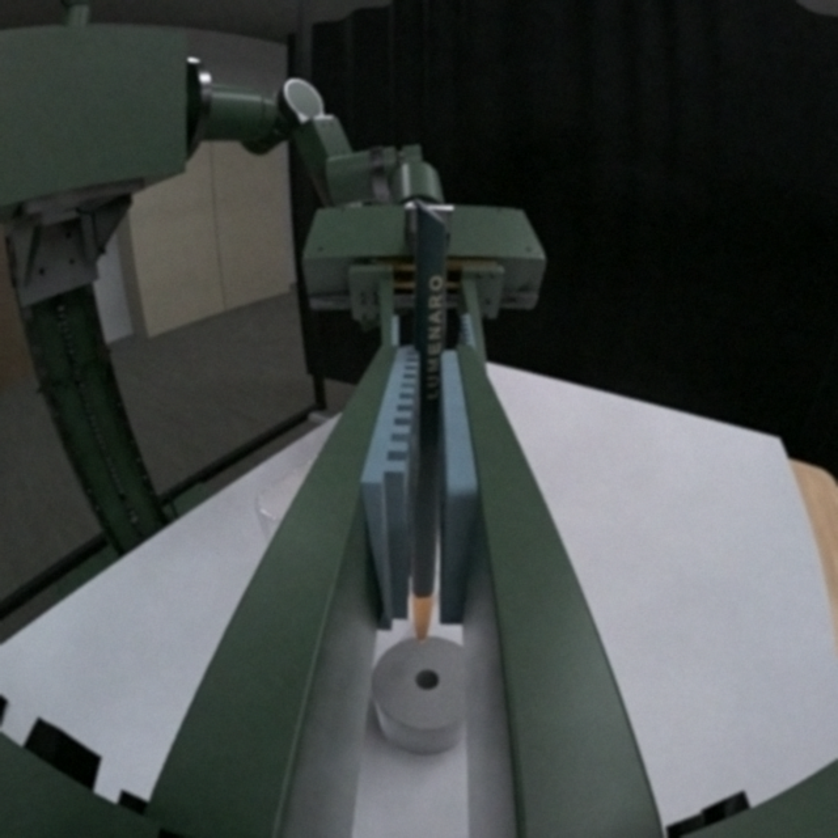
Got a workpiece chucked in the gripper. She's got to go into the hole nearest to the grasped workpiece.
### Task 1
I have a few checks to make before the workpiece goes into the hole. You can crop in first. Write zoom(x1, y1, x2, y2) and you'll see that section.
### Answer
zoom(370, 560, 510, 700)
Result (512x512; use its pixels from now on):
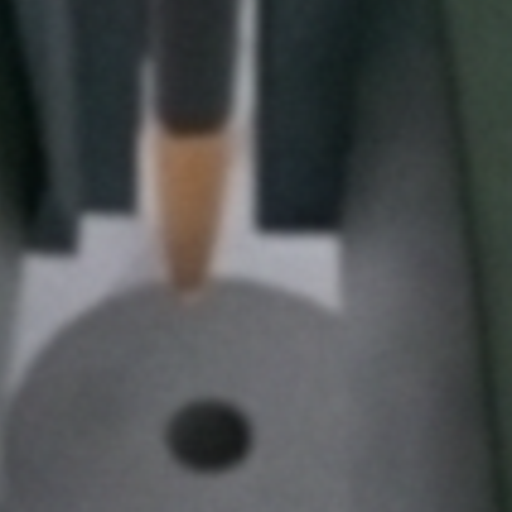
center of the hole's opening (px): (209, 436)
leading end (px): (187, 301)
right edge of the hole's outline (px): (253, 436)
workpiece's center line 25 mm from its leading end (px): (191, 196)
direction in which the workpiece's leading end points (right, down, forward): [-0.01, 0.82, 0.57]
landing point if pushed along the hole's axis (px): (187, 379)
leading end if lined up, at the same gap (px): (211, 362)
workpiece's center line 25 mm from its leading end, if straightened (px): (188, 175)
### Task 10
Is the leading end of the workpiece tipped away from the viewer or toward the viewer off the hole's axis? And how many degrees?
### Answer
6° away
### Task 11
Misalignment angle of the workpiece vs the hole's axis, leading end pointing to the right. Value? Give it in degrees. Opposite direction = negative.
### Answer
-1
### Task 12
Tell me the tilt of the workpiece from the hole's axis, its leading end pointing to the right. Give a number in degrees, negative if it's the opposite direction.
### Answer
-1
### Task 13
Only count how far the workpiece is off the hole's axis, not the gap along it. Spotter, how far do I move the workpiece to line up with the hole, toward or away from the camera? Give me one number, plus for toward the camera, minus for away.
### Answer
+8 mm
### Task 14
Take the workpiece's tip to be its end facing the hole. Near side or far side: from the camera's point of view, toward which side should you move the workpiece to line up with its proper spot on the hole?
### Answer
Near side
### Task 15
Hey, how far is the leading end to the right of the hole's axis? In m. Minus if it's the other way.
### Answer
-0.003
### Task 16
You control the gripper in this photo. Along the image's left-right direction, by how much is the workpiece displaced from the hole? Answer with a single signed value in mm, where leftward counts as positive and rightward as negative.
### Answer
+3 mm
